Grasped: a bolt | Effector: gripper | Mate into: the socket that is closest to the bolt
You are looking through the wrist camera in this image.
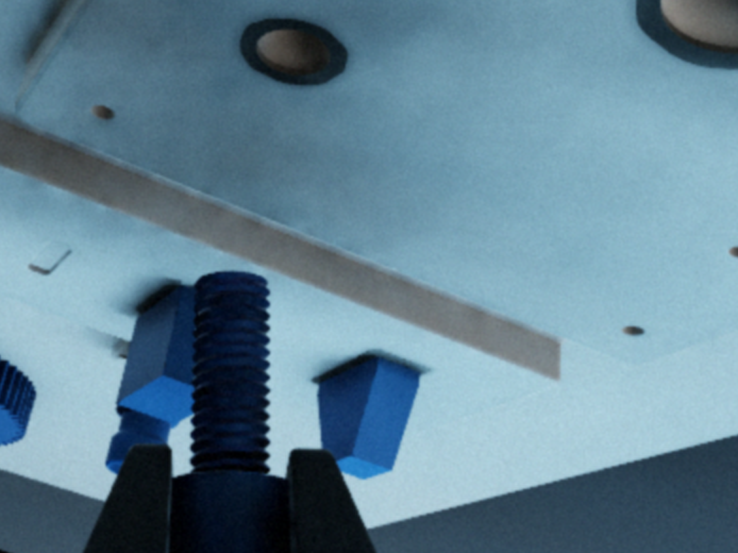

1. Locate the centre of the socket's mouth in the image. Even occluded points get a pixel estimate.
(293, 52)

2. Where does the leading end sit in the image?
(232, 283)

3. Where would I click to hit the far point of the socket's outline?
(288, 74)

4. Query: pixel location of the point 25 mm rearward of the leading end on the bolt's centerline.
(229, 537)

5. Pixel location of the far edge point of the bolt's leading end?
(229, 295)

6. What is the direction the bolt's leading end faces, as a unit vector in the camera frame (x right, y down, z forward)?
[0.02, -0.88, 0.47]

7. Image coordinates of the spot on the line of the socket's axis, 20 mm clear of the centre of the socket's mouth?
(265, 200)

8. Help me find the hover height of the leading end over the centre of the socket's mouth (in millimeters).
29.2 mm

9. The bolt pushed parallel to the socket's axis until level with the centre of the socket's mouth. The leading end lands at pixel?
(276, 60)

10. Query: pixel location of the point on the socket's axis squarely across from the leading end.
(250, 278)

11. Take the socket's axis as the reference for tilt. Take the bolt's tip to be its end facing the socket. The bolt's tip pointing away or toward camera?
toward

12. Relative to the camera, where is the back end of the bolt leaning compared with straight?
Away from the camera

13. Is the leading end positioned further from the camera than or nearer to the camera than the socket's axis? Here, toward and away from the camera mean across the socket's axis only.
further

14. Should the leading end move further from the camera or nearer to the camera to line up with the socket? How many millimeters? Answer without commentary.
nearer, 2.2 mm

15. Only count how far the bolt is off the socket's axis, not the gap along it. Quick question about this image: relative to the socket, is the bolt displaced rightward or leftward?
It's displaced leftward.

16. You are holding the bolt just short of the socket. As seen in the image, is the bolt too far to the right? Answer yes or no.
No

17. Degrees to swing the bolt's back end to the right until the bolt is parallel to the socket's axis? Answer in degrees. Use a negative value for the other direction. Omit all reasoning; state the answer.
-10

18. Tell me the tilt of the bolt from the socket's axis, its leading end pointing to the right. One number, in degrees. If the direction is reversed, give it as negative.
-10

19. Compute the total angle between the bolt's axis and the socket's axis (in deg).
11 deg
